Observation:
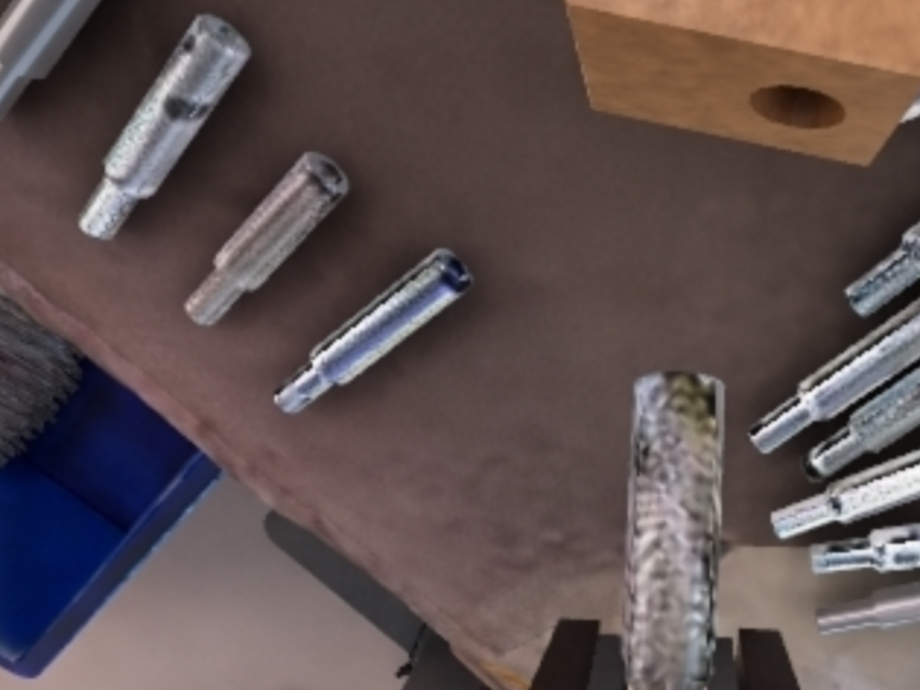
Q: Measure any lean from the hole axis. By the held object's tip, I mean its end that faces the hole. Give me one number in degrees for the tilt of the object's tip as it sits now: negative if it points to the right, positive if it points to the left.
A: +9°

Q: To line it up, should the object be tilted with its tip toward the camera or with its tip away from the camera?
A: Tilt it 10° with its tip toward the camera.

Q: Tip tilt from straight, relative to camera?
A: 10° away from the camera.

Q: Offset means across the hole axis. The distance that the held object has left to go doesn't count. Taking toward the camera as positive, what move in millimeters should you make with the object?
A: -1.7 mm

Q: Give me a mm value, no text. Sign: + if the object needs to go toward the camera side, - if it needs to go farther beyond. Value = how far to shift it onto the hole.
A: -1.7

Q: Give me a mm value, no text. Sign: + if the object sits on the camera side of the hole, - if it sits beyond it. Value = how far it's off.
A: 1.7

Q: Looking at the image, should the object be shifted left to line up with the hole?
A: No

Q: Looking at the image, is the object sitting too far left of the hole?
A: Yes

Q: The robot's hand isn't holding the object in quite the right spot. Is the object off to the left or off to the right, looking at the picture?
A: It's off to the left.
